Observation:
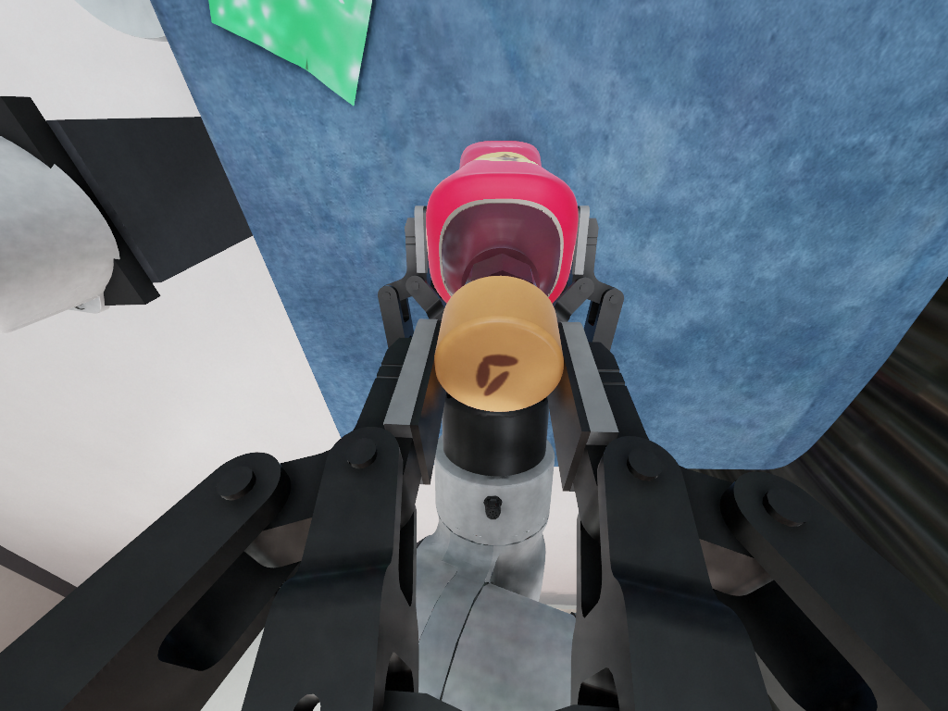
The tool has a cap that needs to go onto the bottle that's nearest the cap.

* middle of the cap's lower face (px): (498, 326)
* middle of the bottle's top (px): (500, 310)
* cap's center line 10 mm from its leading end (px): (498, 350)
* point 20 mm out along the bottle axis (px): (500, 348)
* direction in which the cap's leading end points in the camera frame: [0.07, -0.67, 0.74]

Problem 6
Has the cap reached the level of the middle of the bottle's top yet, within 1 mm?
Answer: no
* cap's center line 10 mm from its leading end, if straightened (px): (498, 347)
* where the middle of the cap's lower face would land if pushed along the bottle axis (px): (498, 304)

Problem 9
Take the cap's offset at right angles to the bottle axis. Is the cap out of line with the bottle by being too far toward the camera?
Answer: Yes

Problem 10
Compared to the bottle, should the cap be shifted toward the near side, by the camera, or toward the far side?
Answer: Toward the far side, 2.1 mm.

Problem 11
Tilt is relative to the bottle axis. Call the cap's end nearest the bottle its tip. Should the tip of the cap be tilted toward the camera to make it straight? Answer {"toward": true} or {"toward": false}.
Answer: {"toward": false}

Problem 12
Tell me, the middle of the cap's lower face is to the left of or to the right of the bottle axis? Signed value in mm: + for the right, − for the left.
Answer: -0.5
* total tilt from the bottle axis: 6 degrees
